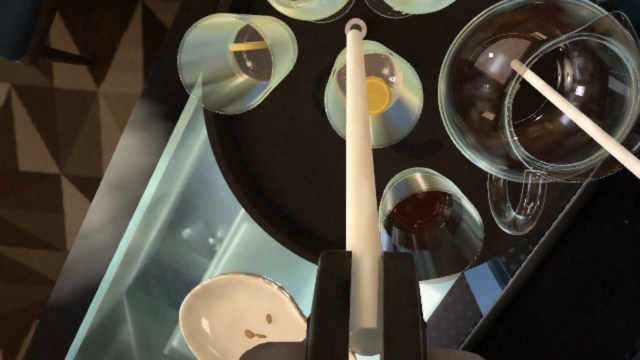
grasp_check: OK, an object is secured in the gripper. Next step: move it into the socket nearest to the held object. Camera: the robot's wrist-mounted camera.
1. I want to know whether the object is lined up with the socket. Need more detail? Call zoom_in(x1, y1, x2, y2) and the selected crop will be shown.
zoom_in(300, 0, 400, 100)
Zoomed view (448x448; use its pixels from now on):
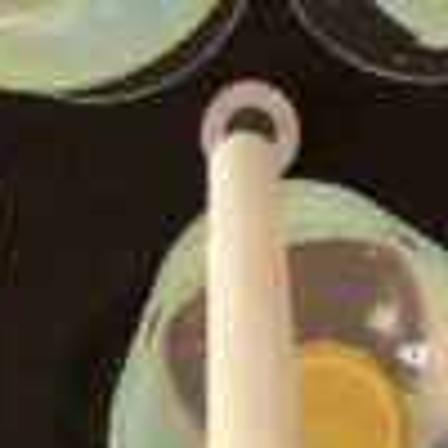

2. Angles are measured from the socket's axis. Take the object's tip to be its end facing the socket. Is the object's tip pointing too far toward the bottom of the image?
No

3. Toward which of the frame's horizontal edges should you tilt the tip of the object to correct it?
Toward the bottom edge

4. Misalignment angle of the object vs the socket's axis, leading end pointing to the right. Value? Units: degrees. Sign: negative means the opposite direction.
-1
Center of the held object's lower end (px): (244, 166)
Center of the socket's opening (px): (250, 134)
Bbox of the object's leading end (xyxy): [209, 132, 278, 200]
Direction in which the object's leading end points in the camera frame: [0.04, -0.51, 0.86]

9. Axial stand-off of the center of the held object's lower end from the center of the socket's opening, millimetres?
Can't tell exactly when looking along the axis: roughly 127 to 171 mm. A look from the side would help.
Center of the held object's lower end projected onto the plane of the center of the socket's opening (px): (246, 131)
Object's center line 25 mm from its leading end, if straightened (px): (243, 176)
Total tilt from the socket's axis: 14 deg
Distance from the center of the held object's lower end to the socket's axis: 1 mm
